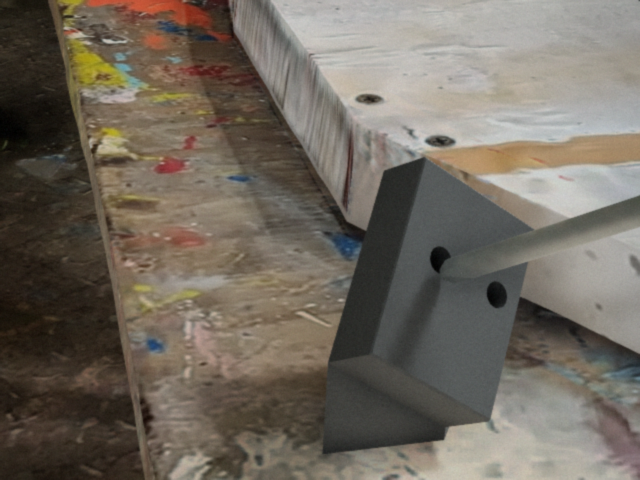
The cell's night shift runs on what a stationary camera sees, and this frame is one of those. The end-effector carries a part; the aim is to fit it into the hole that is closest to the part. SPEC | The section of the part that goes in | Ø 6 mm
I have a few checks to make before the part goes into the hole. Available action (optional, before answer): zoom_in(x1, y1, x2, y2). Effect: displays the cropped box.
zoom_in(410, 190, 550, 330)
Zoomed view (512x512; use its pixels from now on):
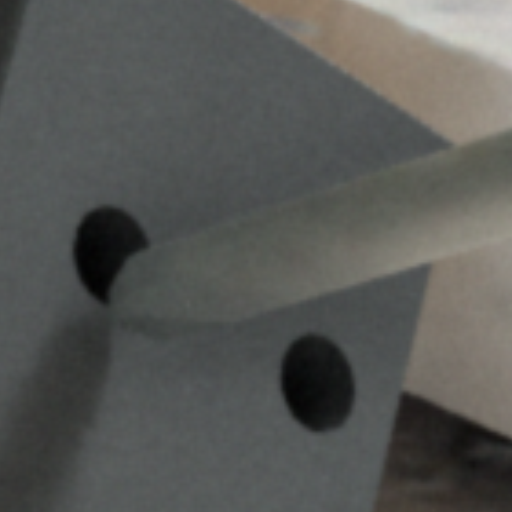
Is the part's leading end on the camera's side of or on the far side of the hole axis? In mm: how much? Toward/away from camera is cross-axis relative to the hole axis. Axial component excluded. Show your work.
Leading end at (116, 307), hole at (112, 256)
Gap along the axis ≈ 1.5 mm
Pushed straight in, it lands at (100, 311)
Its miss has a component of 25.0 px towards the camera
Scale that way ≈ 11.61 px/mm
Offset = 25.0 / 11.61 = 2.2 mm
=> 2.2 mm to the camera's side
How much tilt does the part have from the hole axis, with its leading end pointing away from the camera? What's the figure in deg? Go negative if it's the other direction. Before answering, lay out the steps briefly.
If it were straight, the part would be seen about 43° from end-on
It's seen about 39° from end-on
Its back end leans 43 - 39 = 4° towards the camera, so its leading end points away from the camera
=> 4
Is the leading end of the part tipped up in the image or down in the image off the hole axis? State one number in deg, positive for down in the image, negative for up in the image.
2
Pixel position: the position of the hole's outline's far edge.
(149, 247)
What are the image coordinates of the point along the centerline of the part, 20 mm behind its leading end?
(316, 244)
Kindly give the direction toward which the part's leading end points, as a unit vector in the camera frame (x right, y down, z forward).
[-0.54, 0.21, 0.82]
